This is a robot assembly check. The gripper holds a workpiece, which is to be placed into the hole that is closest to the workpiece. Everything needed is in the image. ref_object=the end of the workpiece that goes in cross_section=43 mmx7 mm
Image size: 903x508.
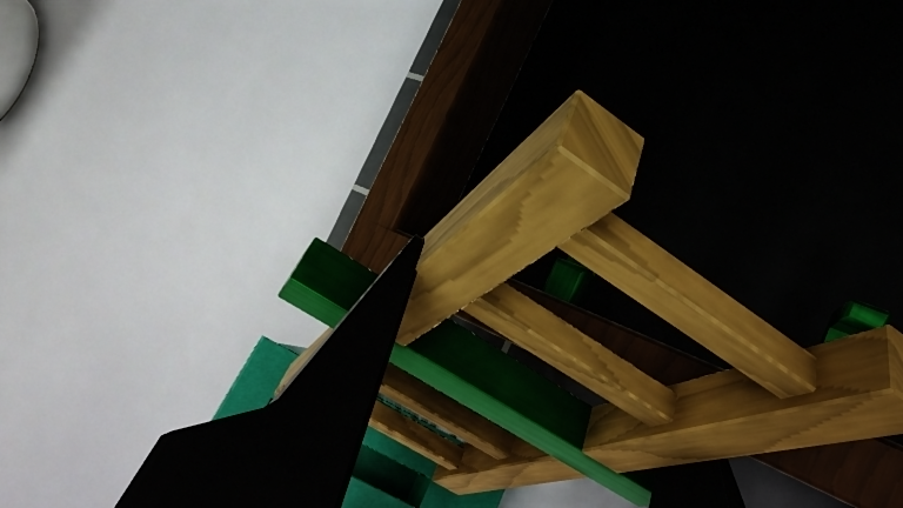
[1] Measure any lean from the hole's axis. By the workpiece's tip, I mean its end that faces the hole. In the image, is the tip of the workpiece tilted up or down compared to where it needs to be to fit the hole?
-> down

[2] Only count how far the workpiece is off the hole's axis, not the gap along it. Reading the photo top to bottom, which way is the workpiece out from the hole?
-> Toward the top

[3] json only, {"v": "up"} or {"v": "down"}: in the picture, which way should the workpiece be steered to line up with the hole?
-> {"v": "down"}

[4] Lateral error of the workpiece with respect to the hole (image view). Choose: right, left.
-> Right

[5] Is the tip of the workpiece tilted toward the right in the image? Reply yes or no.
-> no
